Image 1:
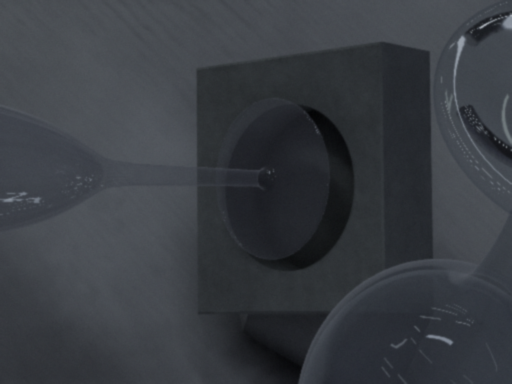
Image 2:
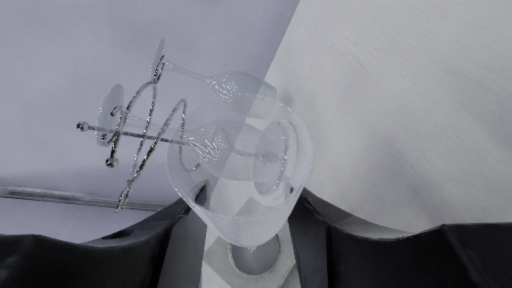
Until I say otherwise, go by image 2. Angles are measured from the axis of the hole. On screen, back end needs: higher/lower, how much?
Higher, 2°
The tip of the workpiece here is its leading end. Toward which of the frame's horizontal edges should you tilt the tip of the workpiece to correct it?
Toward the bottom edge
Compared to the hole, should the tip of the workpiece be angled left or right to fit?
Right.
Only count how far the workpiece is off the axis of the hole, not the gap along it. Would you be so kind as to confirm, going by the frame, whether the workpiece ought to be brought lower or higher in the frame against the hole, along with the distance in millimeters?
Higher, 3.7 mm
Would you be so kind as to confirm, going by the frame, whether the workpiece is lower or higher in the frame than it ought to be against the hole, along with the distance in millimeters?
Lower, 3.7 mm
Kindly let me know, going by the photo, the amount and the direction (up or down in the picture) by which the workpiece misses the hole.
Down, 3.7 mm
